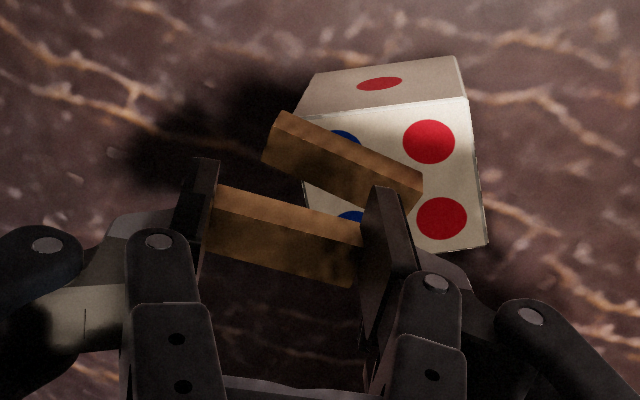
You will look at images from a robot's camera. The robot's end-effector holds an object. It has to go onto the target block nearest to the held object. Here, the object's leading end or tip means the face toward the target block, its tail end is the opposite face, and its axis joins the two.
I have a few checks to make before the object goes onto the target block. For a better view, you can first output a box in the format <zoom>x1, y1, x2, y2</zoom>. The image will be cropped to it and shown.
<zoom>100, 10, 470, 380</zoom>
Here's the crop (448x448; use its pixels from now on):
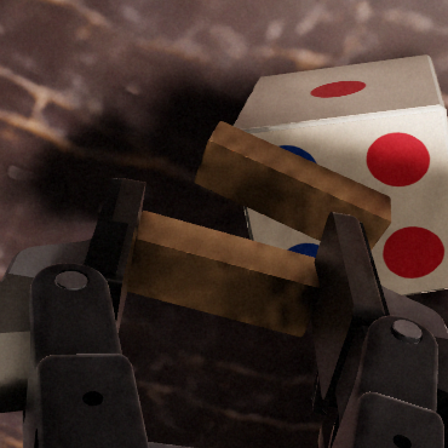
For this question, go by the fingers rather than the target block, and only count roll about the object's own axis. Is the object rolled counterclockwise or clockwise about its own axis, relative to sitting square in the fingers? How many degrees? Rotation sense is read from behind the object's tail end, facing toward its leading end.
Clockwise, 6.9°
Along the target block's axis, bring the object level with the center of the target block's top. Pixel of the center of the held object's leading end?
(233, 230)
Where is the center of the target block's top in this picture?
(290, 203)
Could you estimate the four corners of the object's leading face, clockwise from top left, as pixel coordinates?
(140, 207), (318, 258), (299, 304), (125, 257)
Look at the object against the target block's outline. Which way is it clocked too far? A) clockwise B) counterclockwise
B
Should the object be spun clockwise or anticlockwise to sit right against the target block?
clockwise
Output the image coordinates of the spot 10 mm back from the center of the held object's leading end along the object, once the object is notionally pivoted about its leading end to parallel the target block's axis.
(214, 279)
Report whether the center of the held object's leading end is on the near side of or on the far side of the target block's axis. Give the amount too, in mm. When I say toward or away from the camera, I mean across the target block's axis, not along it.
Far side, 11.6 mm
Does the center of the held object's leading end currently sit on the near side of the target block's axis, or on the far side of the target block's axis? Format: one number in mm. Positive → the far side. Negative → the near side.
11.6
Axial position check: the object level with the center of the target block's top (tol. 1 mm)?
No
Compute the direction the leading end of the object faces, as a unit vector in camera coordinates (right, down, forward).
[-0.06, -0.42, 0.91]
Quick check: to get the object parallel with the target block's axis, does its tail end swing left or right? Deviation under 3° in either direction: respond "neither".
Left
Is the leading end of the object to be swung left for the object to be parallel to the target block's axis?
No
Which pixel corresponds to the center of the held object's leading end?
(223, 257)
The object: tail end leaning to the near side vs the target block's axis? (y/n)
Yes
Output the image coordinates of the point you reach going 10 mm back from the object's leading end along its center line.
(223, 278)
